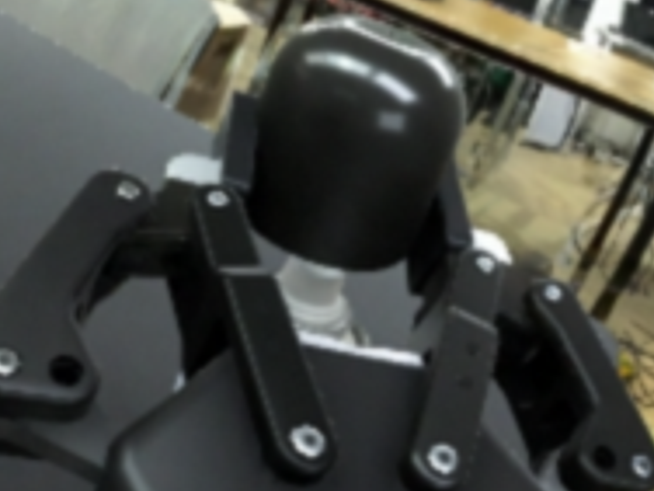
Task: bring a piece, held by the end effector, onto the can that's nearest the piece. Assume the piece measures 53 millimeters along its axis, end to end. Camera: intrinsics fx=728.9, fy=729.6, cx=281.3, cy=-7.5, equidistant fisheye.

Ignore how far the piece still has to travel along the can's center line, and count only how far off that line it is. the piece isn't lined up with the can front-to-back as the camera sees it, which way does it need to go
back, away from the camera

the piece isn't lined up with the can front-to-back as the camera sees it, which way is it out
forward, toward the camera

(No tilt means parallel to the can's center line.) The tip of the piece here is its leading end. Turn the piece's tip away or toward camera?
toward

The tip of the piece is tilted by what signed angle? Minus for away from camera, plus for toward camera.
-3°

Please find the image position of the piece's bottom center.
[319, 212]

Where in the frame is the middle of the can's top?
[319, 262]

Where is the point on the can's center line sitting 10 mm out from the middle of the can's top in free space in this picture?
[331, 234]

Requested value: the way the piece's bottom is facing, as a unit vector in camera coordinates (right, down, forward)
[-0.32, 0.92, 0.22]

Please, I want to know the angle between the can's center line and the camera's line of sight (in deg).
62

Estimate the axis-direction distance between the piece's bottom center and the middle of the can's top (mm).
17.4

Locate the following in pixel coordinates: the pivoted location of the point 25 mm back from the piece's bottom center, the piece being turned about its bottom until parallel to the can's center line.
[352, 131]

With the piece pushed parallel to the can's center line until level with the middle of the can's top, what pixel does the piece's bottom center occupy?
[298, 263]
